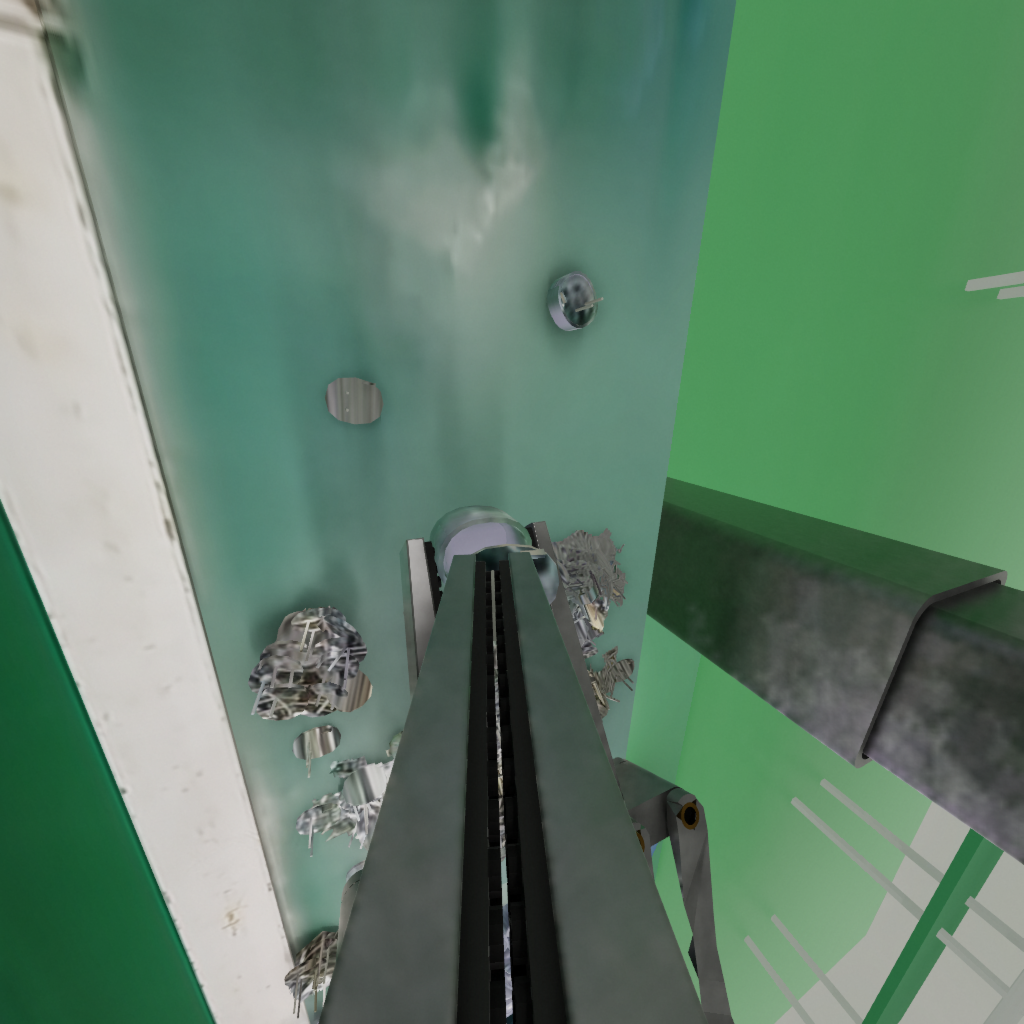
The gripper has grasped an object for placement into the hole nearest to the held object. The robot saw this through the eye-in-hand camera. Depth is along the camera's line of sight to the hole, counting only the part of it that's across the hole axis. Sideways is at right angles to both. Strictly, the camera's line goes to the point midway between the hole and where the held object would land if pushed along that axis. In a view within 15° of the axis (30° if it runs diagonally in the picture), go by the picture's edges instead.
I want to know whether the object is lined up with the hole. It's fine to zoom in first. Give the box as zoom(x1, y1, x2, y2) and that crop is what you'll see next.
zoom(420, 470, 600, 650)
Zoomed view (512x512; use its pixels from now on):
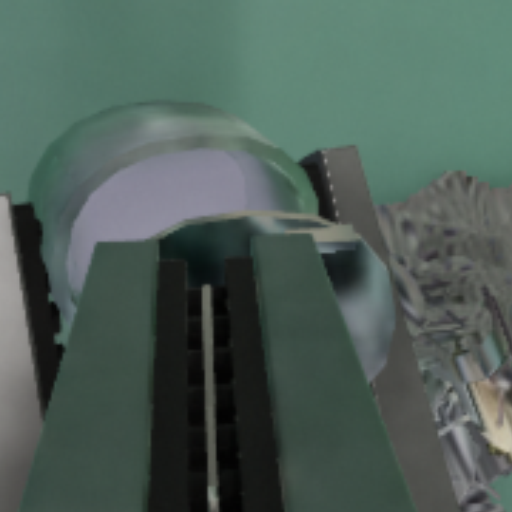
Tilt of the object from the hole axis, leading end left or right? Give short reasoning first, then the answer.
Leading end at (251, 318)
10 mm back along its center line: (259, 387)
If it were straight, that would be at (303, 377)
The difference has a component of 39.6 px left
At about 13.39 px/mm, that's 39.6 / 13.39 = 3.0 mm
Its tail end leans asin(3.0 / 10) = 17° that way, so its leading end points right
Answer: right
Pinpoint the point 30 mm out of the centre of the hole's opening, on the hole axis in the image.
(336, 416)
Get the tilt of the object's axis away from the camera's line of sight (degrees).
31
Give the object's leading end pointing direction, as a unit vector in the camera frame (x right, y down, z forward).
[-0.07, -0.35, 0.94]
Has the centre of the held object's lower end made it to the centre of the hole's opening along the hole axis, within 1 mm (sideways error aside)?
no
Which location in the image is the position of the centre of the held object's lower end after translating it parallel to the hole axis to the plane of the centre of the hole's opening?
(190, 249)
